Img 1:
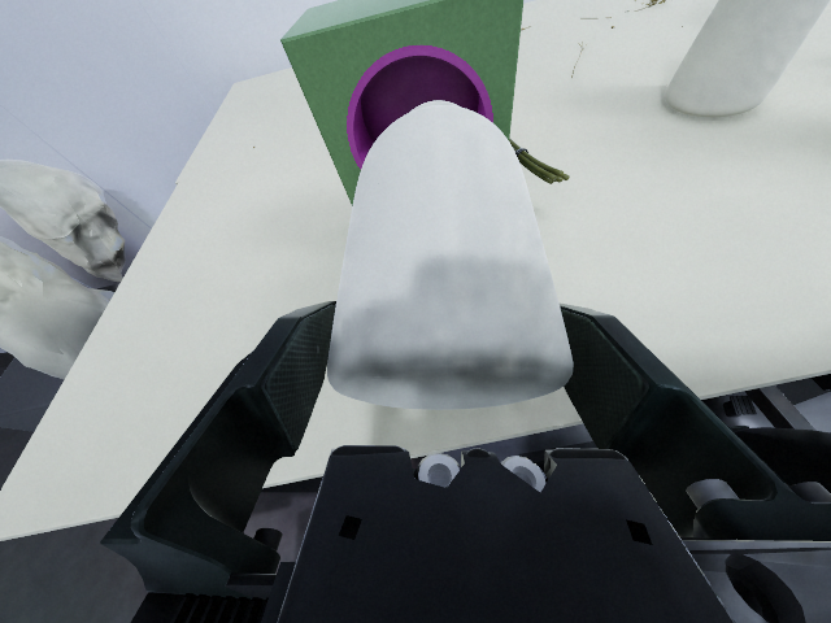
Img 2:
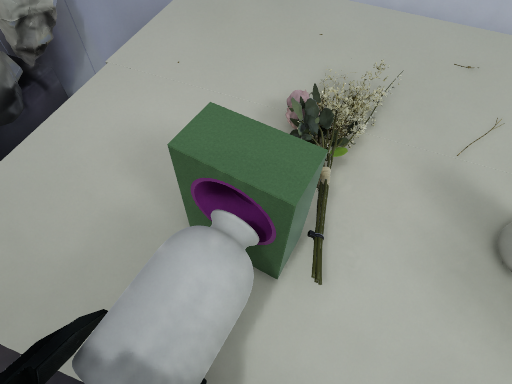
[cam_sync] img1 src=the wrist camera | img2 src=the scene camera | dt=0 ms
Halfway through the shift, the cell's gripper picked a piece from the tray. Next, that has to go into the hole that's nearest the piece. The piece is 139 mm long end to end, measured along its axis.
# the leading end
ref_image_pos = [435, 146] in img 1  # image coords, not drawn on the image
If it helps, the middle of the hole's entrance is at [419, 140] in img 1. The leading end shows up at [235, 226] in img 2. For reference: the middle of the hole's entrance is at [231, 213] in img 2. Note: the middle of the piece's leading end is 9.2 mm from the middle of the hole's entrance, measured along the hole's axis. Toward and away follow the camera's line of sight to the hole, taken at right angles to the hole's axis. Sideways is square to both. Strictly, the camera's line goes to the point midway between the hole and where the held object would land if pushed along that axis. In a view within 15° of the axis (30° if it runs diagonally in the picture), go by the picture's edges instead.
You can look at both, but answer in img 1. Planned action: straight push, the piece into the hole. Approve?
No. Tilt the piece's tail end 4.5° towards the camera, pivoting on its leading end. Move the piece 9.1 mm left and 0.8 mm away from the camera. Then guide it straight in.
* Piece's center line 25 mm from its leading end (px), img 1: [436, 174]
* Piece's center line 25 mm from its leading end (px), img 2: [218, 251]
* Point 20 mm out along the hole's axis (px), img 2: [219, 231]
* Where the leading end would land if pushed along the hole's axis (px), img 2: [241, 218]
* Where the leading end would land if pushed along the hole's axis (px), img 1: [435, 137]
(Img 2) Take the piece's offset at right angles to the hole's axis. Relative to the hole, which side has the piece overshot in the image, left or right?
Right
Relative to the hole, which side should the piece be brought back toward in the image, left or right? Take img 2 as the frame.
Left
